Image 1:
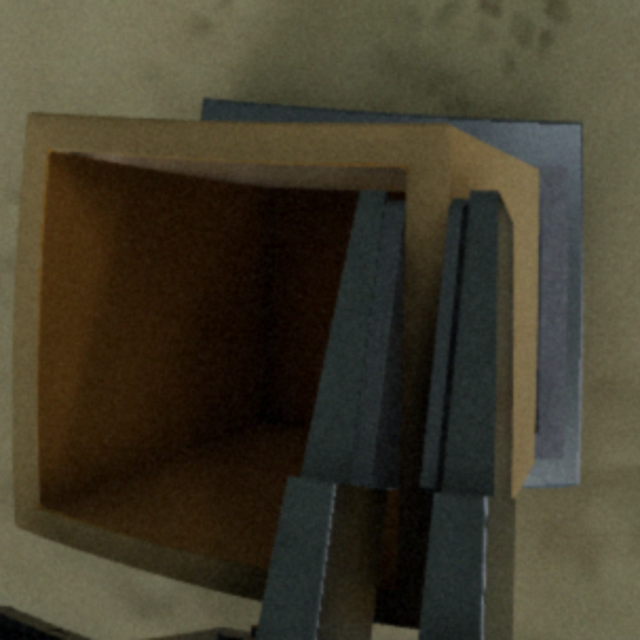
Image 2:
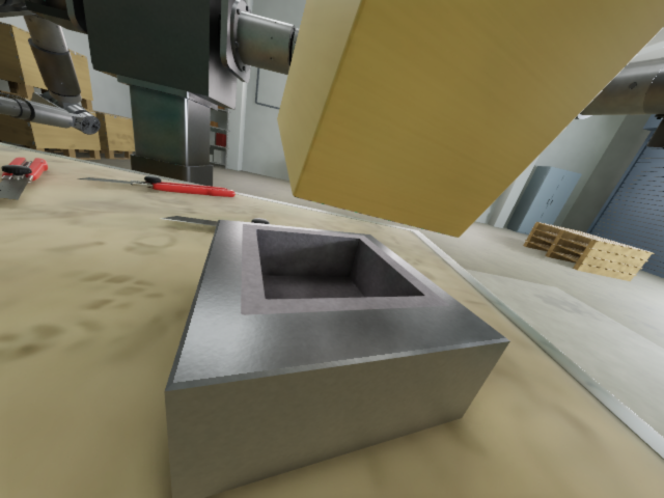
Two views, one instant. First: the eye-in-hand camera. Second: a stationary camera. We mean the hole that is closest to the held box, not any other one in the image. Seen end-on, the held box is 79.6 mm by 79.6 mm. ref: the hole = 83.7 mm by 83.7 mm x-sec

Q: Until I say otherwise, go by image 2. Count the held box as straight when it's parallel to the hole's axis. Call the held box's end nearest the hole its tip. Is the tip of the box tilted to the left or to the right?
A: The tip is tilted to the left.
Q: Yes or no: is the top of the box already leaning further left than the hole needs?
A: no
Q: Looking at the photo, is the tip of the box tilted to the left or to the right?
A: To the left.
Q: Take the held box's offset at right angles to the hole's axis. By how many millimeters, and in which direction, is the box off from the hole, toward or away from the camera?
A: 9.2 mm toward the camera
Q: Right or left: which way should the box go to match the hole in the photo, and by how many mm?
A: Left, 5.9 mm
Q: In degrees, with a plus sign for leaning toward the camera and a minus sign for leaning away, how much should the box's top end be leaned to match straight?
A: -16°
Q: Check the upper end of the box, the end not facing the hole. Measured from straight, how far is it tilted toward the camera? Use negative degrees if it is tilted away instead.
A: 16°
